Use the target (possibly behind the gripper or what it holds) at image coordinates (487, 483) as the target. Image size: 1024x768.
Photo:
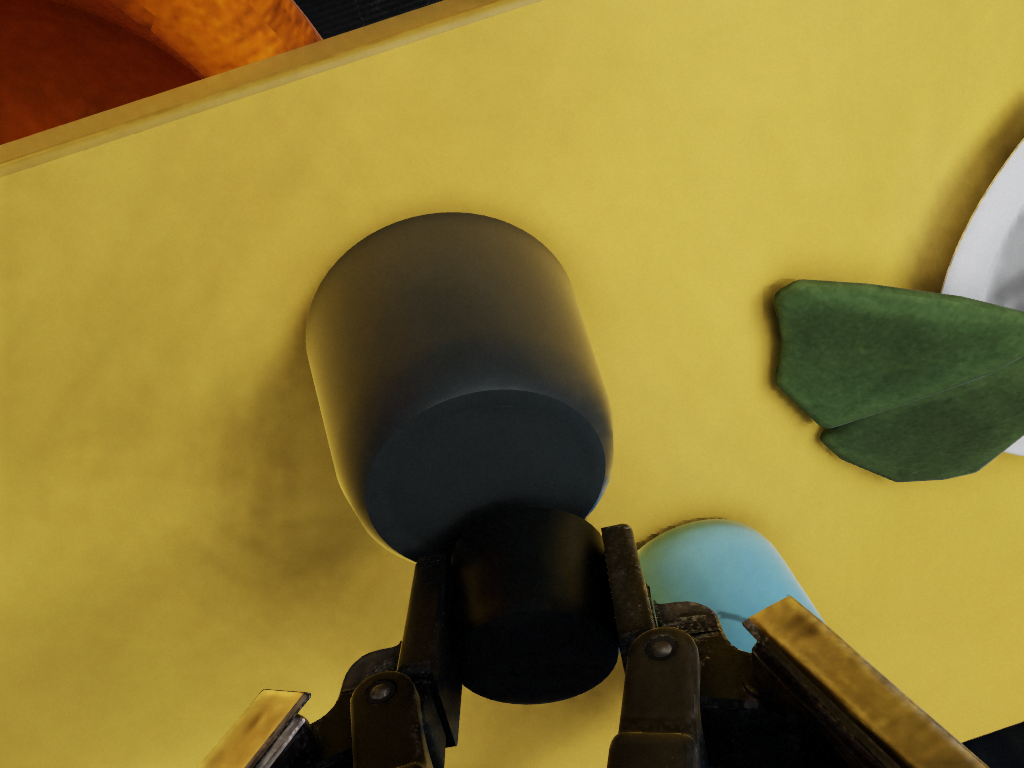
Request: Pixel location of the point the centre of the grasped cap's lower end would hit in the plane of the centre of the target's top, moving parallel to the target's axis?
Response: (523, 541)

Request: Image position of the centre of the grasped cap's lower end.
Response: (529, 560)

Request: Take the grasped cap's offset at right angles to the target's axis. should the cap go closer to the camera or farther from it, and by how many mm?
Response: closer to the camera, 21.6 mm

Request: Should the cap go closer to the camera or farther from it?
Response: Closer

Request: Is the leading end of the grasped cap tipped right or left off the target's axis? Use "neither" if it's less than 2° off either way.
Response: right

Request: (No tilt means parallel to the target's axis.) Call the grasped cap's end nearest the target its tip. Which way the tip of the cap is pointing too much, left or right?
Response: It points too much to the right.

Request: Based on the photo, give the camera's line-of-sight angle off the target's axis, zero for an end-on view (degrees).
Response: 42°

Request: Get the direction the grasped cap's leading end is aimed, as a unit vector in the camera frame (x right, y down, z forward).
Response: [-0.05, -0.62, 0.78]

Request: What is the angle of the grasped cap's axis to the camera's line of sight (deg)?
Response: 52°

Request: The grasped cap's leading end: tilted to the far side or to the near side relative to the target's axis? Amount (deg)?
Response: near side, 3°

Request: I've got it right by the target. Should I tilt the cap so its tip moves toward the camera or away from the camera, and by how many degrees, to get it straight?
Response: Tip away from the camera, 3°

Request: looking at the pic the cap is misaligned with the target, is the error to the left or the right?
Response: to the right

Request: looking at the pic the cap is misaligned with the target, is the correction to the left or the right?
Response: to the left
